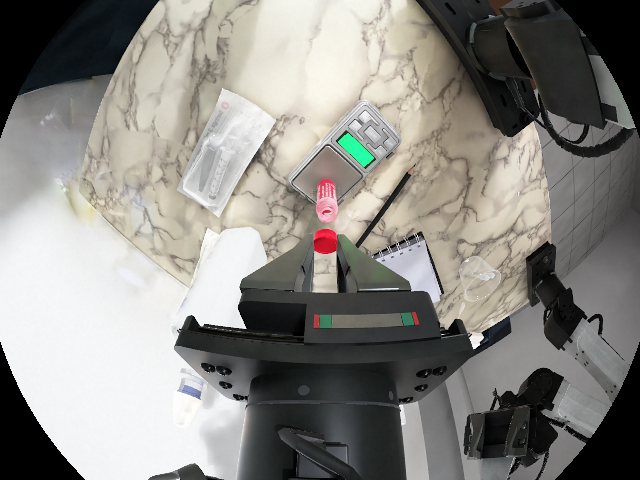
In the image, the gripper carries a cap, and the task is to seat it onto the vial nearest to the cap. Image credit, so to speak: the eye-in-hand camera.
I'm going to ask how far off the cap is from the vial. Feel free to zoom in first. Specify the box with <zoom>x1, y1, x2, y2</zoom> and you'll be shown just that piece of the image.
<zoom>280, 170, 380, 270</zoom>
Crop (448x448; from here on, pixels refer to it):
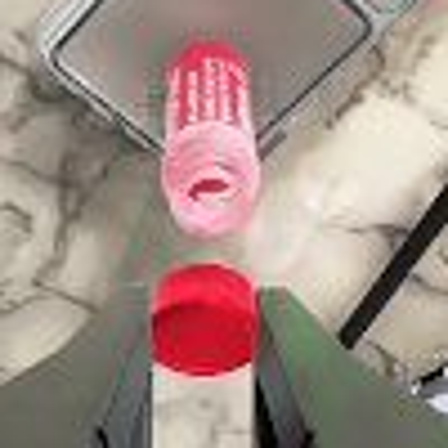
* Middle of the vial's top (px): (211, 202)
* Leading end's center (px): (203, 296)
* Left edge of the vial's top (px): (168, 202)
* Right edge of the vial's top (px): (253, 201)
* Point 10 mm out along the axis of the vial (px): (211, 230)
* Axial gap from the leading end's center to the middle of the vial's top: 35.3 mm
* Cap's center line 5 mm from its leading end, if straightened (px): (203, 315)
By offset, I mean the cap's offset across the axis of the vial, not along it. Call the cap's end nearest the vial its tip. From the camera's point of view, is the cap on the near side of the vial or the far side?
The near side.
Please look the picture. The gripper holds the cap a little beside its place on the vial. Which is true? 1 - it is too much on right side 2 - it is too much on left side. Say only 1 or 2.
2
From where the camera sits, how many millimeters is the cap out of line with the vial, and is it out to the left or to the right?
1.6 mm, to the left
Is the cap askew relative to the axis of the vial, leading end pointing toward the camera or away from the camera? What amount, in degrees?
Toward, 13.7°
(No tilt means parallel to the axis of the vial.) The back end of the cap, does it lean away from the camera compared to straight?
Yes
